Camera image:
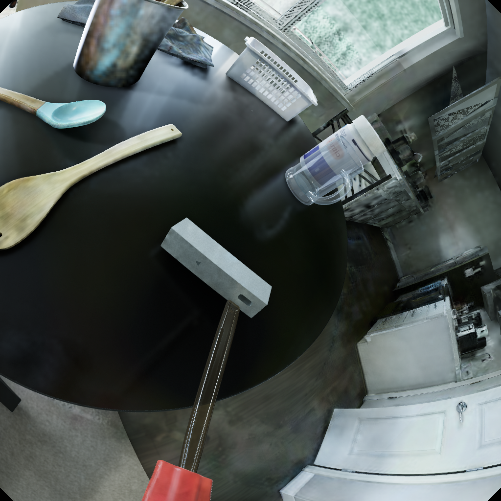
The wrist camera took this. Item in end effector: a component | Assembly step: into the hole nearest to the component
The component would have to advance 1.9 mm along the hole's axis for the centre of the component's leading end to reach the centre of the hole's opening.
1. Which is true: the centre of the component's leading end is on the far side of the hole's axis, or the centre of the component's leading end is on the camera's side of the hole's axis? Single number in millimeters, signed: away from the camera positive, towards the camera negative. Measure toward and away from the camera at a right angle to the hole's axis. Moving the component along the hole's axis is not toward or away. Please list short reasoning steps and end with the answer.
Leading end at (233,304), hole at (245,300)
Gap along the axis ≈ 1.9 mm
Pushed straight in, it lands at (234,303)
Its miss has a component of 7.1 px away from the camera
Scale that way ≈ 0.75 px/mm
Offset = 7.1 / 0.75 = 9.5 mm
Answer: 9.5

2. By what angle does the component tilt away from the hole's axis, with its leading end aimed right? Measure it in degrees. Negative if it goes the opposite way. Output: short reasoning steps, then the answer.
Leading end at (233,304)
50 mm back along its center line: (224,335)
If it were straight, that would be at (218,337)
The difference has a component of 5.0 px right
At about 1.15 px/mm, that's 5.0 / 1.15 = 4.3 mm
Its tail end leans asin(4.3 / 50) = 5° that way, so its leading end points left
Answer: -5

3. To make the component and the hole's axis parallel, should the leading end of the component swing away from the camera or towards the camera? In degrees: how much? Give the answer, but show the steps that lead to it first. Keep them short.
If it were straight, the component would be seen about 40° from end-on
It's seen about 34° from end-on
Its tail end leans 40 - 34 = 6° towards the camera, so its leading end points away from the camera
Answer: 6° towards
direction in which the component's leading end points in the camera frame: [0.09, -0.34, 0.94]
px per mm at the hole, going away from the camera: 0.8
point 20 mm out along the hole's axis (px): (240,312)
